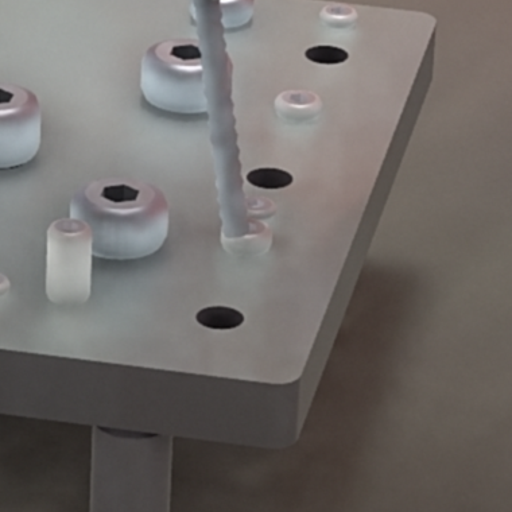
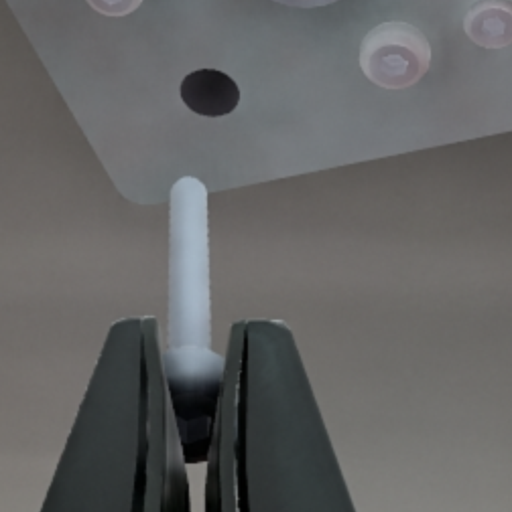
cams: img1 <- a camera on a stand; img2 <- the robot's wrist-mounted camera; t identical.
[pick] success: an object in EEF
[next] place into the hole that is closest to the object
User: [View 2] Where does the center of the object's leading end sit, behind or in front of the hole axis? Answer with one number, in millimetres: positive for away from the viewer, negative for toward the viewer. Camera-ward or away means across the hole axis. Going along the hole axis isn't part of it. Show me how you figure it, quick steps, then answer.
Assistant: View 2: leading end at [188, 190], hole at [209, 93]
View 1: leading end at [236, 235], hole at [219, 317]
Let g be the gap along the axis, d the offset away from view 2's camera, and s the offset to the right in view 2
s ≈ 0.0 mm
In view 2 it looks 9.3 mm out along the axis: 0.63 g + 0.77 d = 9.3
In view 1 it looks 10.1 mm out along the axis: 0.88 g - 0.32 d + 0.35 s = 10.1
Solving: g = 12.2 mm, d = 2.1 mm
Answer: 2.1
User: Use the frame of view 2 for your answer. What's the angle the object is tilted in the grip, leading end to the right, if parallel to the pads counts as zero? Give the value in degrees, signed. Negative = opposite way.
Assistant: -1
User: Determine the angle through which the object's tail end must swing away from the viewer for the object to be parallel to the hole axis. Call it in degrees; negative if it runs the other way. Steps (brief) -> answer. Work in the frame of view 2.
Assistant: If it were straight, the object would be seen about 43° from end-on
It's seen about 25° from end-on
Its tail end leans 43 - 25 = 18° toward the viewer, so its leading end points away from the viewer
Answer: 18
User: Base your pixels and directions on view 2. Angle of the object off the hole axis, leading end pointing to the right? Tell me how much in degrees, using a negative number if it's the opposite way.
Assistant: -5
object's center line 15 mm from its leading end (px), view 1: [221, 115]
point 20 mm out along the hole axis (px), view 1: [226, 173]
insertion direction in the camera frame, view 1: [-0.05, 0.91, 0.42]
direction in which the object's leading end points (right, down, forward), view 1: [0.12, 0.98, 0.14]
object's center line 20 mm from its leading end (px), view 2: [189, 293]
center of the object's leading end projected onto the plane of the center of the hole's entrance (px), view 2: [206, 108]
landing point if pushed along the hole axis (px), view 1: [232, 323]
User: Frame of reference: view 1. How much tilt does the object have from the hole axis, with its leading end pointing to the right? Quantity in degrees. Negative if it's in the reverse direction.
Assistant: 10
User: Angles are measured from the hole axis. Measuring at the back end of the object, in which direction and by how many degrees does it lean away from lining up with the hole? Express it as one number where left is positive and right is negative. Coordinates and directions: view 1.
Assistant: +10°
